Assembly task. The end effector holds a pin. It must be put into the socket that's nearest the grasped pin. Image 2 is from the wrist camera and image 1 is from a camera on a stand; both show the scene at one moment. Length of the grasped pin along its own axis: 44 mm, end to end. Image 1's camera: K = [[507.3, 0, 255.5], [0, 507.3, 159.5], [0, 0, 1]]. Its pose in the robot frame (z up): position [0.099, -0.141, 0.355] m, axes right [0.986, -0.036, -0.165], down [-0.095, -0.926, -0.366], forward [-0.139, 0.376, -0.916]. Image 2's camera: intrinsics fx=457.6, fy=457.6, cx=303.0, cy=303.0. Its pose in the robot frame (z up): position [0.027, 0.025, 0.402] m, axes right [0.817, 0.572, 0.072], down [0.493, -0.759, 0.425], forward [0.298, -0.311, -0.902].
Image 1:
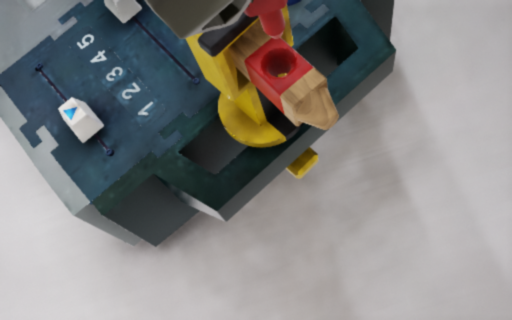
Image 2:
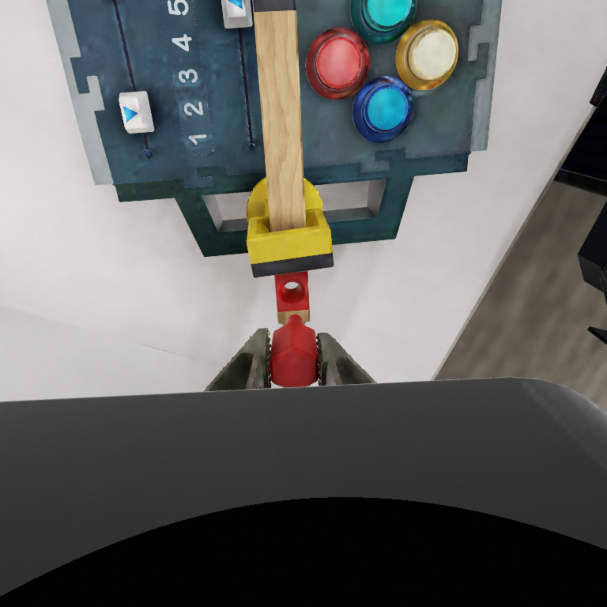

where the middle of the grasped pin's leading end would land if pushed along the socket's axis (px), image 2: [292, 298]
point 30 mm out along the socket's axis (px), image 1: [266, 9]
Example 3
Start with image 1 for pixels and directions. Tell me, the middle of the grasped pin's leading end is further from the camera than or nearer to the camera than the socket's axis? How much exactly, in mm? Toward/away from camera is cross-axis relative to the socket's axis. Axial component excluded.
3 mm nearer
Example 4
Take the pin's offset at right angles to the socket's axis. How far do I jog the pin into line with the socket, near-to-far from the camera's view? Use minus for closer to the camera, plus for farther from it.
+3 mm
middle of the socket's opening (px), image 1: [278, 63]
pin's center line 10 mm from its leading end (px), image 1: [271, 16]
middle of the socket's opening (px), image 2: [292, 292]
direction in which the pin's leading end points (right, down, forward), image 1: [0.22, 0.34, 0.92]
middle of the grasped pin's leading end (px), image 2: [294, 316]
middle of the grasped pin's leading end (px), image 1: [277, 35]
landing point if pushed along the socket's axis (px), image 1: [284, 68]
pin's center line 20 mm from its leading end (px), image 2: [294, 338]
